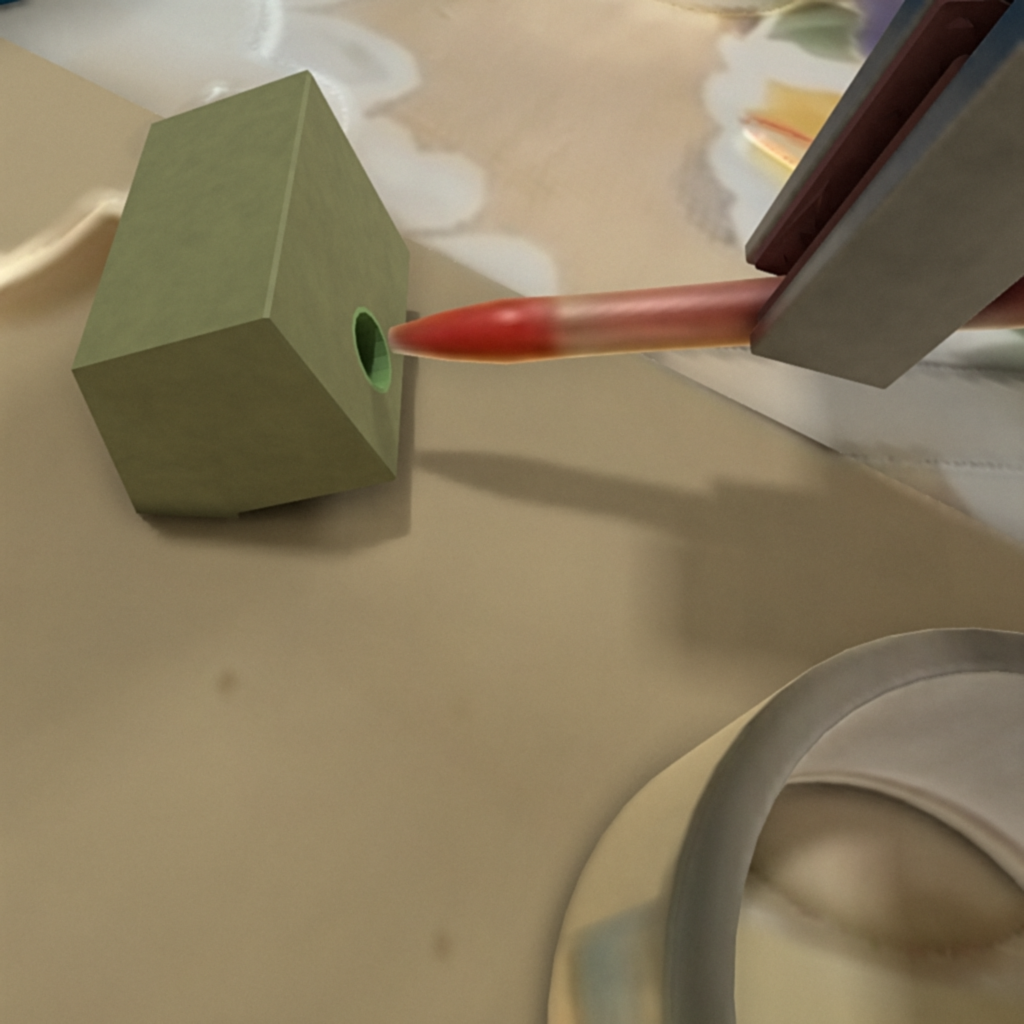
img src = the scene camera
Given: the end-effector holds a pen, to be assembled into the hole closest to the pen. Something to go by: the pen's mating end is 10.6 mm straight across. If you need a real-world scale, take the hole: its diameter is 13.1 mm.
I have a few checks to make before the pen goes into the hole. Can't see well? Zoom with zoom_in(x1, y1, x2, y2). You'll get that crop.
zoom_in(290, 180, 620, 510)
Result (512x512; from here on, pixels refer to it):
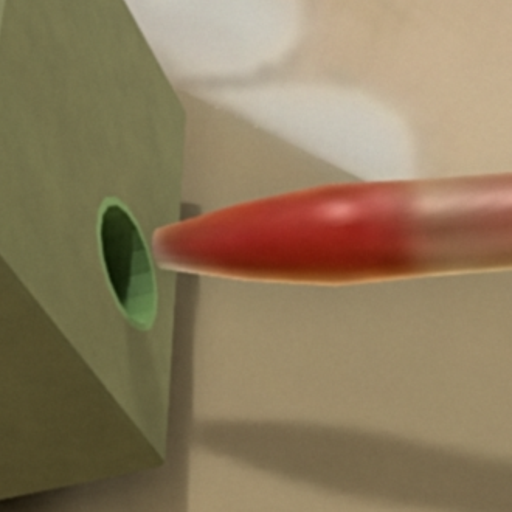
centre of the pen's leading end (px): [159, 248]
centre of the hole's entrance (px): [128, 264]
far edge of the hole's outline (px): [148, 258]
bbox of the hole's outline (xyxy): [100, 205, 154, 322]
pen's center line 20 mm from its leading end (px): [336, 234]
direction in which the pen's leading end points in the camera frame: [-0.97, 0.03, 0.24]
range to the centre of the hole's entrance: 15.2 cm
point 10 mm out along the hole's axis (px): [211, 243]
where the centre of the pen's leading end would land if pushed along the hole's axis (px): [124, 257]
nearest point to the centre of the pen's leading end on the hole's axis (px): [163, 255]
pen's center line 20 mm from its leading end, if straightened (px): [332, 205]
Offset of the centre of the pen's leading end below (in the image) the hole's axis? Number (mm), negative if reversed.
-0.8
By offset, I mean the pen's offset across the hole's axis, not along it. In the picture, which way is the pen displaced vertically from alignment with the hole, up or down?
Up
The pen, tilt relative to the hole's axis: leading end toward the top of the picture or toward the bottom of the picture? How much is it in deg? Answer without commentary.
9 deg up
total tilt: 9 deg
